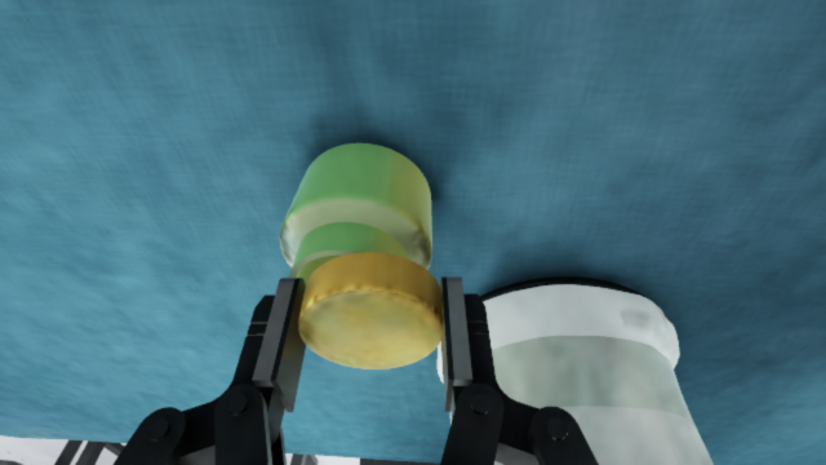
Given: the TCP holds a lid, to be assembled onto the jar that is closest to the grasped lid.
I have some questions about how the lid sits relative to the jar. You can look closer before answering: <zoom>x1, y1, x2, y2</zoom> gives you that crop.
<zoom>250, 160, 540, 450</zoom>
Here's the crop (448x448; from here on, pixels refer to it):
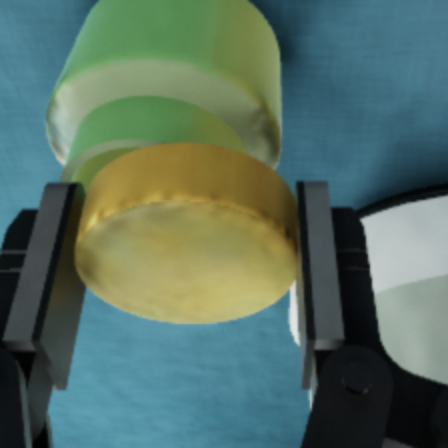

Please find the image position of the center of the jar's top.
[151, 201]

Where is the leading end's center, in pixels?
[191, 212]

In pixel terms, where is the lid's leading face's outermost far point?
[179, 269]

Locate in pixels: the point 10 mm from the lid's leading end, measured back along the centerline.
[188, 250]

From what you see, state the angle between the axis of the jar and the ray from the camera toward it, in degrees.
54

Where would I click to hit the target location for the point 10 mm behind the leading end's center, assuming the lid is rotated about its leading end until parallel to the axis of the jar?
[186, 250]

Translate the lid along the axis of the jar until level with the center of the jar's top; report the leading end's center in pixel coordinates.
[193, 201]

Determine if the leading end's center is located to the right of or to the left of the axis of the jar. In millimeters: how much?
9.3 mm right

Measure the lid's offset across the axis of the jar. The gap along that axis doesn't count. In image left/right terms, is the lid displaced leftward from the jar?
No

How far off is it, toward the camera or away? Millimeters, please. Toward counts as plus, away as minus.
+2.3 mm

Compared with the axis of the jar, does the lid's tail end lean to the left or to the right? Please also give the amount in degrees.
3° right

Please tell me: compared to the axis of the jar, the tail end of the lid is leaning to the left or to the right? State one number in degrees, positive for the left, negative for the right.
-3
